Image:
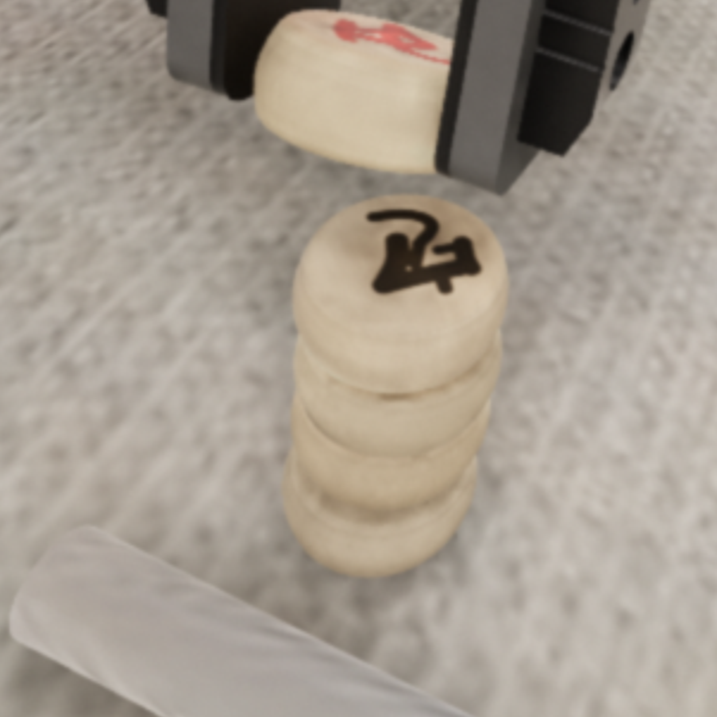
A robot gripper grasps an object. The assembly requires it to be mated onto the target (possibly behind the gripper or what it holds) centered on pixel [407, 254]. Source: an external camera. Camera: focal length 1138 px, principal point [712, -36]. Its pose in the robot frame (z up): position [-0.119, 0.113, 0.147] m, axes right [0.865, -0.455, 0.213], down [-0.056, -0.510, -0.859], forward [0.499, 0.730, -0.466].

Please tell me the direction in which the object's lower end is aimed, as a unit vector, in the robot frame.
[-0.28, -0.31, -0.91]
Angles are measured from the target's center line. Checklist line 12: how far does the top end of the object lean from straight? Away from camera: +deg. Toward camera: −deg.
23°
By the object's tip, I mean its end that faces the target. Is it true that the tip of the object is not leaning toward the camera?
No
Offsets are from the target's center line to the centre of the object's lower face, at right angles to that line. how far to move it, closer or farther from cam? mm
farther, 2.5 mm
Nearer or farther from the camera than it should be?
nearer
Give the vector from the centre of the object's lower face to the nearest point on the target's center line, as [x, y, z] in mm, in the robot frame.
[6.4, 0.6, 0.0]
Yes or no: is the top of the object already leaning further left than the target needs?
no
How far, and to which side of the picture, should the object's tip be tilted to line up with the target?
10° to the right
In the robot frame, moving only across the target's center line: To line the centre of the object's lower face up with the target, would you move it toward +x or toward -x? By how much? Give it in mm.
6.4 mm +x
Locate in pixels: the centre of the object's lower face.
[365, 138]
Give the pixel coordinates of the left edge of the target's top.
[303, 251]
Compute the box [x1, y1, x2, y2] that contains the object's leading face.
[251, 101, 472, 179]
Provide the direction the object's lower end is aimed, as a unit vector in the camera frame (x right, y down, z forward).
[-0.29, 0.96, 0.06]
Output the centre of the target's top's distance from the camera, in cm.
14.5 cm
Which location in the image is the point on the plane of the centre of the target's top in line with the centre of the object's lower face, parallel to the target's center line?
[353, 268]
